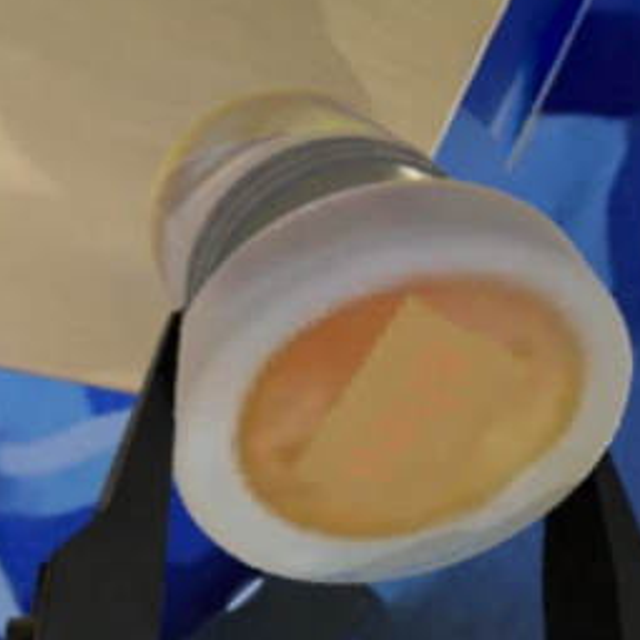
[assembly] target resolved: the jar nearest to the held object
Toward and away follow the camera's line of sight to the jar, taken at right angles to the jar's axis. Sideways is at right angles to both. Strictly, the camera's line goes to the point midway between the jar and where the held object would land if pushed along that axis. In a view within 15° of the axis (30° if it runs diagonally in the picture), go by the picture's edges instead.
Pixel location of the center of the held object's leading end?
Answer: [393, 365]
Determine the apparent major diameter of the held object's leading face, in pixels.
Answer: 435 px
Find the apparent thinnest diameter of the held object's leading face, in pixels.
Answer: 316 px
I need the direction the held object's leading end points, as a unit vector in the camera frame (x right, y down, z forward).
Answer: [-0.27, -0.54, 0.80]
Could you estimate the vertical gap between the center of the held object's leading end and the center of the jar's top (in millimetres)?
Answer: 29.5 mm
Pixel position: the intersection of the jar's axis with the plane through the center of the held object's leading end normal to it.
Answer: [423, 384]
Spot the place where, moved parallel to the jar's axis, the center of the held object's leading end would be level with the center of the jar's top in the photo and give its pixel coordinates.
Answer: [332, 289]
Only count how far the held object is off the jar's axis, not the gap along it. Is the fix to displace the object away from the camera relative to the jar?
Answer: Yes
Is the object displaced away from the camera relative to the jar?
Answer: No
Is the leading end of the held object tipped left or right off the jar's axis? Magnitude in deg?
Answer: right, 13.6°
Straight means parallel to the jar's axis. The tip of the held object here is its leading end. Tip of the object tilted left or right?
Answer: Right
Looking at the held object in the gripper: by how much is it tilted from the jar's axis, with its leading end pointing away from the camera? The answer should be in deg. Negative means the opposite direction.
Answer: -3.3
